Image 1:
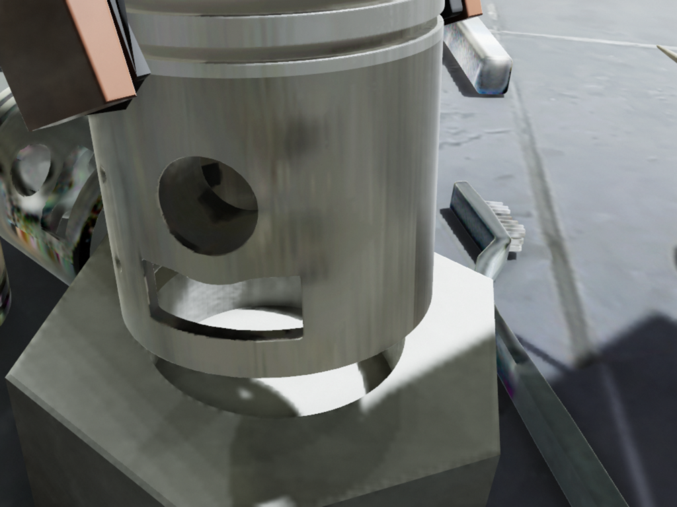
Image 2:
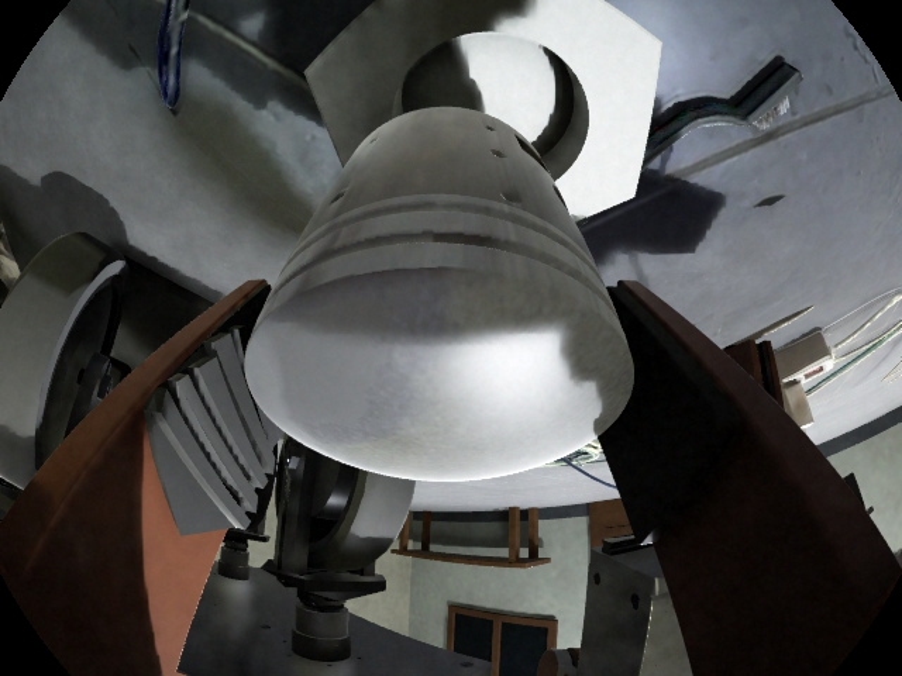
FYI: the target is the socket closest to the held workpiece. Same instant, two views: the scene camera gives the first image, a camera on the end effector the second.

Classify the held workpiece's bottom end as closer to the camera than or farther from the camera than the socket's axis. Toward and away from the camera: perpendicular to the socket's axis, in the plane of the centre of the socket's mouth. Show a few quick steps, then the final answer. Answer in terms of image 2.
Image 2: leading end at [445, 210], socket at [492, 125]
Image 1: leading end at [278, 287], socket at [276, 321]
Let g be the gap along the axis, d the offset away from image 2's camera, and s the offset to the right in image 2
s ≈ -13.0 mm
In image 2 it looks 20.9 mm out along the axis: 0.42 g + 0.9 d + 0.13 s = 20.9
In image 1 it looks 6.3 mm out along the axis: 0.77 g - 0.47 d + 0.44 s = 6.3
Solving: g = 24.1 mm, d = 13.9 mm
Answer: Farther

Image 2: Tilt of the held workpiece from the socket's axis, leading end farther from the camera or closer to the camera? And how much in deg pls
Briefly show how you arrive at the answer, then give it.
If it were straight, the held workpiece would be seen about 39° from end-on
It's seen about 29° from end-on
Its back end leans 39 - 29 = 10° closer to the camera, so its leading end points farther from the camera
Answer: 10 deg farther

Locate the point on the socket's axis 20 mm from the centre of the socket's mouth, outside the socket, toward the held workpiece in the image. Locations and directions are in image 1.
[279, 247]

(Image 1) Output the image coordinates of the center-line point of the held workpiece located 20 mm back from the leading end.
[272, 188]

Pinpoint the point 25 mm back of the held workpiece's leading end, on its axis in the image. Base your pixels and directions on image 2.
[443, 268]

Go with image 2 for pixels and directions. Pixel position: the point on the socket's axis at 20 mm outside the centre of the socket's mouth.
[496, 158]

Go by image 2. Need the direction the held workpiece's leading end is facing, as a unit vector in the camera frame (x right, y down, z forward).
[0.01, -0.77, 0.64]

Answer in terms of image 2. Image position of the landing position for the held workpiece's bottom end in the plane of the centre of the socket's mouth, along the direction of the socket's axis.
[449, 164]

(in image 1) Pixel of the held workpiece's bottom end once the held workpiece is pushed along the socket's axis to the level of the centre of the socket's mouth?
[275, 381]
